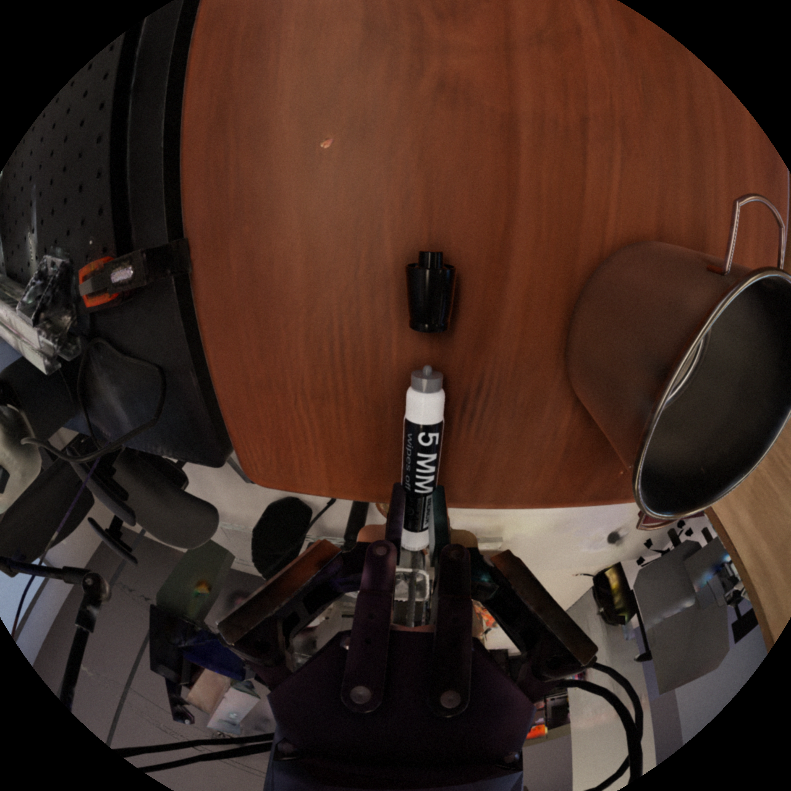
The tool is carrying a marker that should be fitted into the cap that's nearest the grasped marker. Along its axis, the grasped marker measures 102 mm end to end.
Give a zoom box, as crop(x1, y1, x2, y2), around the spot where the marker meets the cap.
crop(400, 260, 620, 480)
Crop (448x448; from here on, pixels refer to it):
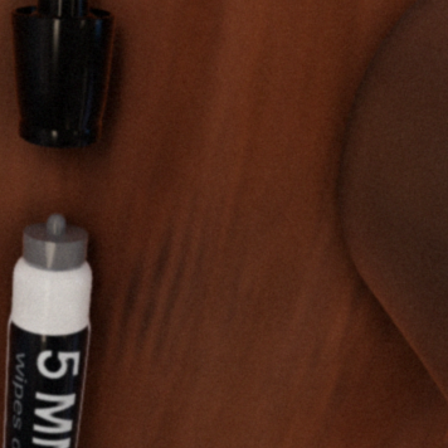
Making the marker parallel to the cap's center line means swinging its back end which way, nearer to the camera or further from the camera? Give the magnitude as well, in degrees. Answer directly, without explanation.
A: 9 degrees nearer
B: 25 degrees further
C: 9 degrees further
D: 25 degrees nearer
C
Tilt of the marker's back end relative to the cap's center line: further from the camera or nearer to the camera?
Nearer
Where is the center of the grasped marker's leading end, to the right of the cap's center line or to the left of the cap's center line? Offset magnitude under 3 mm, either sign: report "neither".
neither
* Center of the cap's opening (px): (59, 134)
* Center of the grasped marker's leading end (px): (57, 213)
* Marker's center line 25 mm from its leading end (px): (49, 325)
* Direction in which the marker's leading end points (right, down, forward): [0.02, -0.92, -0.38]
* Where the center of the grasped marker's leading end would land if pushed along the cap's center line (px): (60, 131)
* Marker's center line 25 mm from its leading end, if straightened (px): (51, 316)
